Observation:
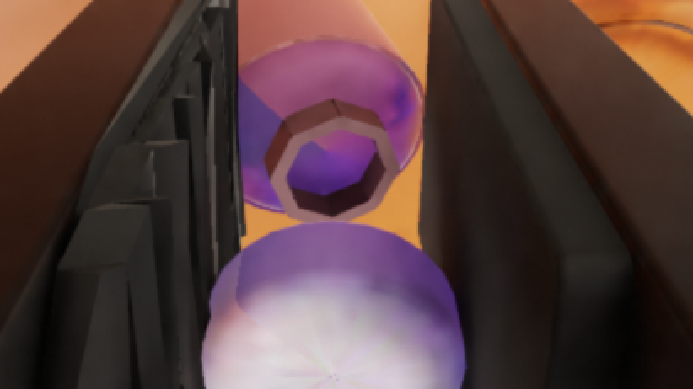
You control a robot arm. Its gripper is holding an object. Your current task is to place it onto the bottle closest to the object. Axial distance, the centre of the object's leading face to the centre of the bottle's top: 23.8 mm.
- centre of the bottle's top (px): x=336, y=174
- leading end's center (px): x=332, y=306
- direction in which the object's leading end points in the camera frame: [-0.01, -0.39, 0.92]
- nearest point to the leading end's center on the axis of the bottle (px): x=412, y=342
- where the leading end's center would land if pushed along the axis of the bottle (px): x=273, y=139
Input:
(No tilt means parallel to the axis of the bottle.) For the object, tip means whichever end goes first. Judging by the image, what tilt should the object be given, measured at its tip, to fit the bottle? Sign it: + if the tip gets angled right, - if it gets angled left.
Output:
-11°
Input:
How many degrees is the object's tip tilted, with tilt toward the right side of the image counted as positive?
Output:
11°
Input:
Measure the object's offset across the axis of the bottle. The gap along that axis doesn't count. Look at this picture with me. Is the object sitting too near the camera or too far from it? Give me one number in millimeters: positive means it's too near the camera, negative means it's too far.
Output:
+6.8 mm
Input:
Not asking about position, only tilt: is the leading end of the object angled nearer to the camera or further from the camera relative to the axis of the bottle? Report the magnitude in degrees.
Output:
further, 9°
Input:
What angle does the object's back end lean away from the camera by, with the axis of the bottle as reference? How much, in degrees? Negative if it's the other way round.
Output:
-9
